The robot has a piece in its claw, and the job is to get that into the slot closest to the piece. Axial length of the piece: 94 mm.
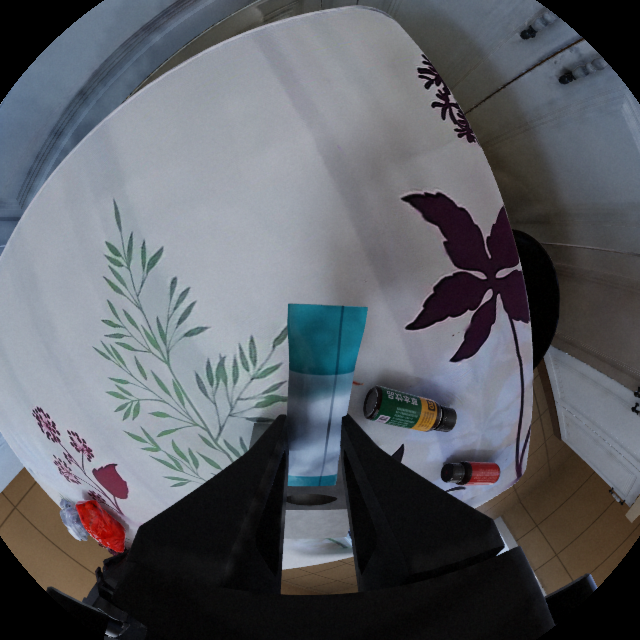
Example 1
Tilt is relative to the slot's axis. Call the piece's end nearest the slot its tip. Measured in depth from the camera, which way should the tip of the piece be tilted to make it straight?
Toward the camera
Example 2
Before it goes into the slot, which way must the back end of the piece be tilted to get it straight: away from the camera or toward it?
The back end must be tilted 4.9° away from the camera.
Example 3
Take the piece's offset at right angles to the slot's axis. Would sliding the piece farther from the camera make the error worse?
No
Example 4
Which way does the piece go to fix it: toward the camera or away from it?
Away from the camera, 2.9 mm.
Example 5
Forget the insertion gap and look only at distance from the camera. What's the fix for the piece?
Move it away from the camera.
